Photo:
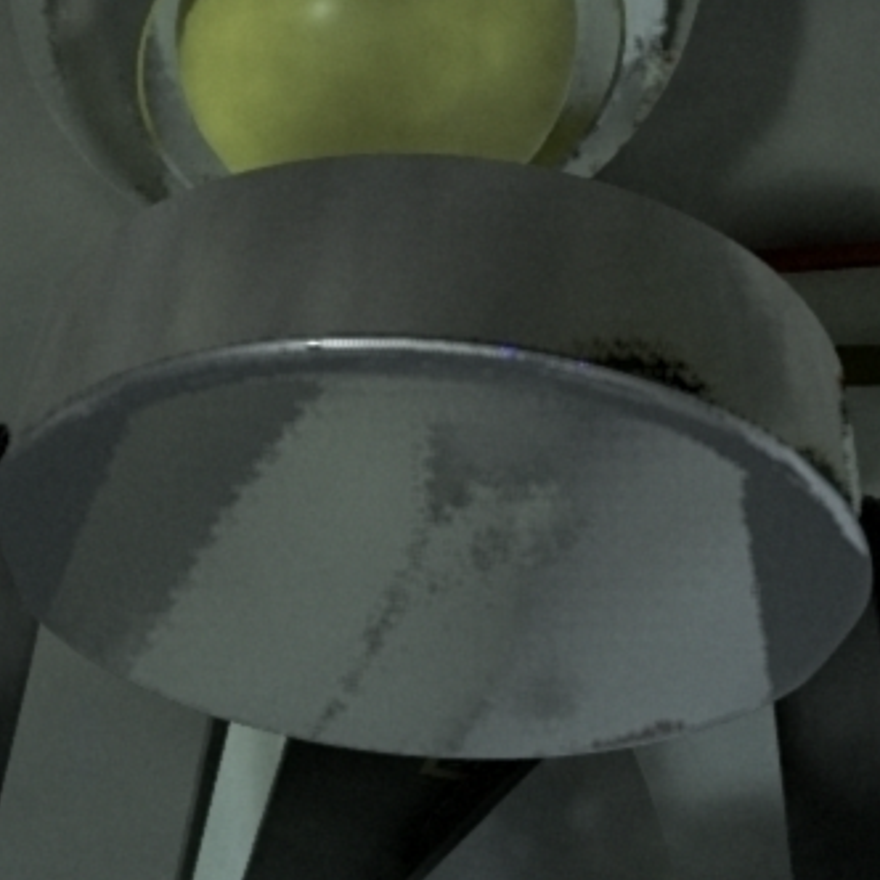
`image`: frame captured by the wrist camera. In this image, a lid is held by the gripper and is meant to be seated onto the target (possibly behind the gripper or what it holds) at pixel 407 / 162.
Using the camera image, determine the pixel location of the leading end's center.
(435, 439)
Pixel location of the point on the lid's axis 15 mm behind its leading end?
(420, 611)
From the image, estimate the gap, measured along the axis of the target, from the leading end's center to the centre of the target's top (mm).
34 mm
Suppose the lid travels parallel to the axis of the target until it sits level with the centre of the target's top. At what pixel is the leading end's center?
(372, 150)
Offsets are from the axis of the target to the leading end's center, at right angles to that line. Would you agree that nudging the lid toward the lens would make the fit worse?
Yes
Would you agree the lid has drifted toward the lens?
Yes
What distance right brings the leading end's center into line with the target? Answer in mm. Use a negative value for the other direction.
3
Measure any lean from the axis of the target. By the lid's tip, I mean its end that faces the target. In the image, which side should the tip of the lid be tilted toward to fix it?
Left
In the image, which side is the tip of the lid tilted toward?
Right
